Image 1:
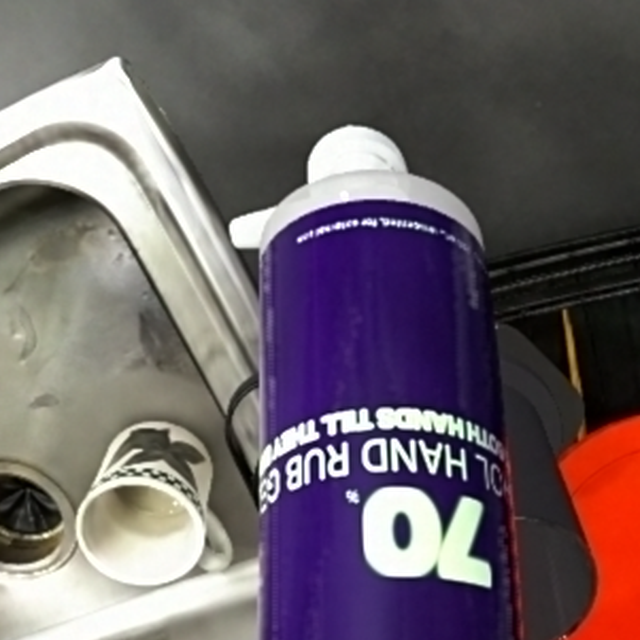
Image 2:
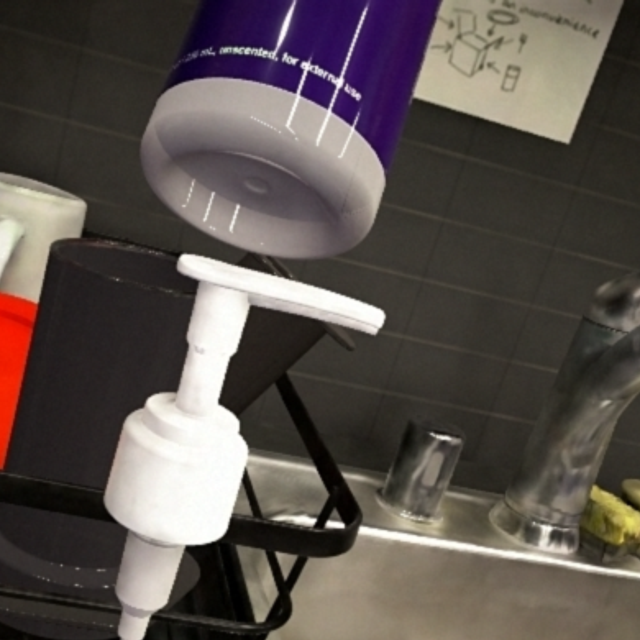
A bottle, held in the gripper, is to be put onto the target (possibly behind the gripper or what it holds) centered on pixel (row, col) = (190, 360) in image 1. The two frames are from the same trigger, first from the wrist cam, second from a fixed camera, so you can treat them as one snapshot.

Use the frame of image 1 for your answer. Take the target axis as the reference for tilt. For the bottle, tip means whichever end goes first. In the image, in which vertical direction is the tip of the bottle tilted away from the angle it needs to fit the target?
Up
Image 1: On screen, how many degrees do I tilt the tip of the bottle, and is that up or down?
33.2°, down
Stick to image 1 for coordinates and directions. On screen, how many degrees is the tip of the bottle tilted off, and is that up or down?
33.2°, up
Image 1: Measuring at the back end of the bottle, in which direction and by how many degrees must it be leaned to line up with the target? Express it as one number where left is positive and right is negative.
+3.1°
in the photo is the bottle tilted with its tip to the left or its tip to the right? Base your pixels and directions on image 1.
left
